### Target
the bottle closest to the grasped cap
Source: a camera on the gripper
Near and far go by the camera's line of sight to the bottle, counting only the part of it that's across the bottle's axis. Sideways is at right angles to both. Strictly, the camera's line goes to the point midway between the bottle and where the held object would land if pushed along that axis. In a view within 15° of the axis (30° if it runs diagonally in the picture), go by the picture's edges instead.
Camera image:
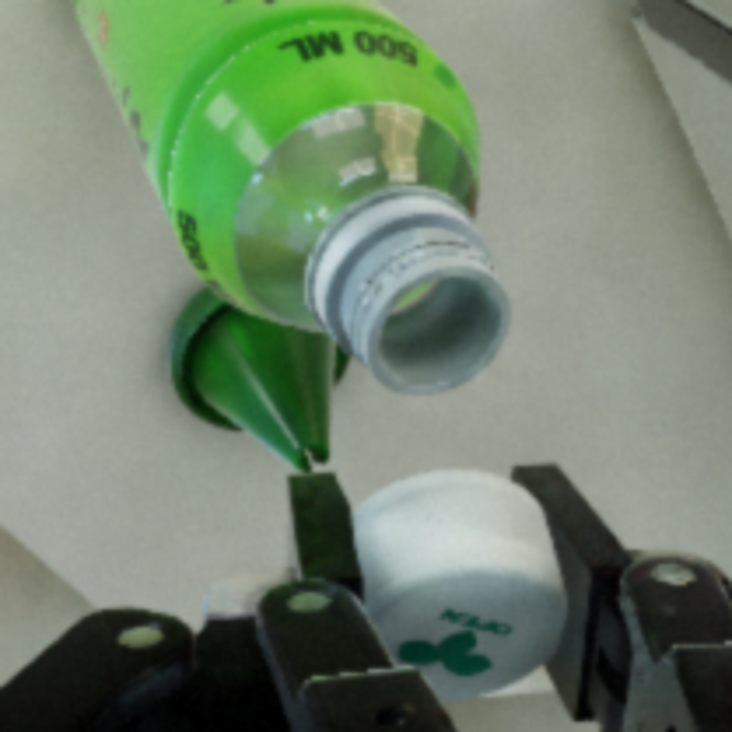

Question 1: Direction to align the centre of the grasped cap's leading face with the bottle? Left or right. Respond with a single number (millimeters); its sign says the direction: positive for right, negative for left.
+16.1
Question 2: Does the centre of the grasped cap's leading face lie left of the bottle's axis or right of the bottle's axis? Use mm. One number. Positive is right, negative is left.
-16.1
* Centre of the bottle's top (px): [440, 333]
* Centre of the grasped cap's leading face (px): [439, 542]
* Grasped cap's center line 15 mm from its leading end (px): [456, 628]
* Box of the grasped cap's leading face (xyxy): [332, 464, 545, 610]
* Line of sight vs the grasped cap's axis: 49°
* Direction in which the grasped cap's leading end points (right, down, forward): [0.01, -0.64, 0.76]
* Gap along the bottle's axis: 37.0 mm
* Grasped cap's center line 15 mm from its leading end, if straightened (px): [481, 621]
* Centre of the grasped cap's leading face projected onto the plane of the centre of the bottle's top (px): [353, 384]
